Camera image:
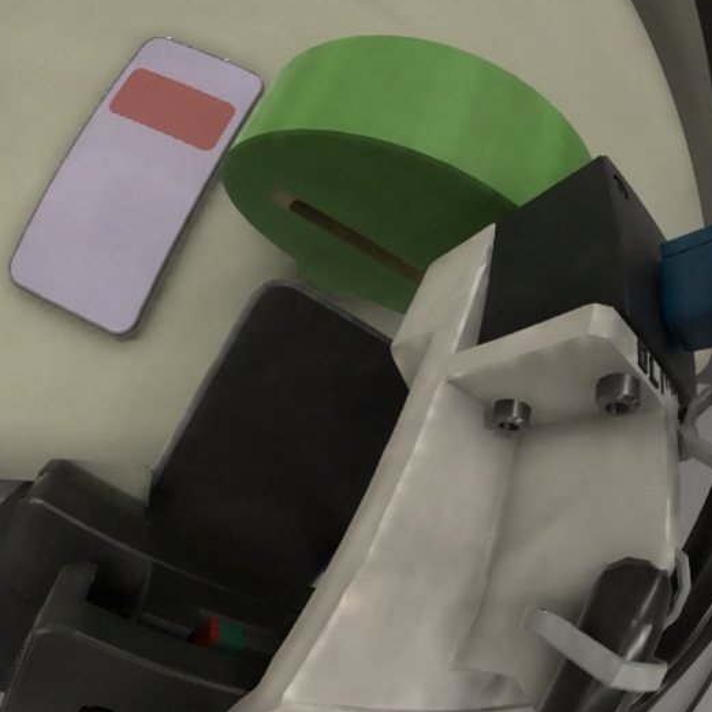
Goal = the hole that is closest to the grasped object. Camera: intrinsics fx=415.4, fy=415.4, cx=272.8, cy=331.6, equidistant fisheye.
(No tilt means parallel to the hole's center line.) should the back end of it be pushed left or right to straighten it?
right

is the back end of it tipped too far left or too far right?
left

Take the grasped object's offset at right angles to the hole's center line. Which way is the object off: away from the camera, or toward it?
away

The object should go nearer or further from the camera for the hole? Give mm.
Nearer, 4 mm.

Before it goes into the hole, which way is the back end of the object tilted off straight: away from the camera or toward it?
The back end is tilted 6° away from the camera.

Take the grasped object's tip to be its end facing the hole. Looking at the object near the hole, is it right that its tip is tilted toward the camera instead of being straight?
Yes
